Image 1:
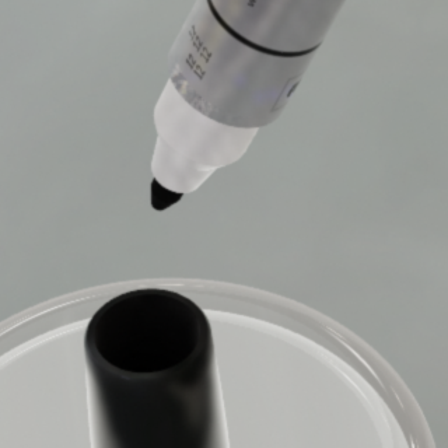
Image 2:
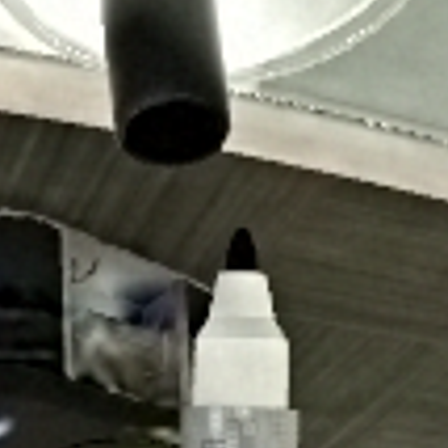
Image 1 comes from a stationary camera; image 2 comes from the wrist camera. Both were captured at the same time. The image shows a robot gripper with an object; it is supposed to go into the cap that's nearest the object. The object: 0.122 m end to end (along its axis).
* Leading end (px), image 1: [157, 206]
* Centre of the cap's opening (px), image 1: [147, 333]
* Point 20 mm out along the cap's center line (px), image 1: [134, 224]
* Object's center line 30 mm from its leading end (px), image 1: [244, 47]
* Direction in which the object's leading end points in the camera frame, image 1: [-0.38, 0.63, 0.68]
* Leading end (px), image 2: [241, 228]
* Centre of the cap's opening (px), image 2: [173, 133]
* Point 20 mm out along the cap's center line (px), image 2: [185, 254]
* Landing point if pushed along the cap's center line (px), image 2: [231, 146]
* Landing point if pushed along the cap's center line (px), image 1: [165, 282]
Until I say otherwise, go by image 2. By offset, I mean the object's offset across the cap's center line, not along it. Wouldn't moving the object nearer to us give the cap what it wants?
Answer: Yes
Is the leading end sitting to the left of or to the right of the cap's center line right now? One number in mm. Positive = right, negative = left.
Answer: 8
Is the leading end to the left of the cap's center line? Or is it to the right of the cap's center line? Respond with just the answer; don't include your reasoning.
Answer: Right
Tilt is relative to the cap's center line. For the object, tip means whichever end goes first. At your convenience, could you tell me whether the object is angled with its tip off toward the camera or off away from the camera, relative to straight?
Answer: Toward
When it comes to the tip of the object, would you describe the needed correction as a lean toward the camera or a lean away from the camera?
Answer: Away
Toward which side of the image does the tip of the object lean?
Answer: Right
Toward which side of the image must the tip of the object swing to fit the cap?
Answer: Left
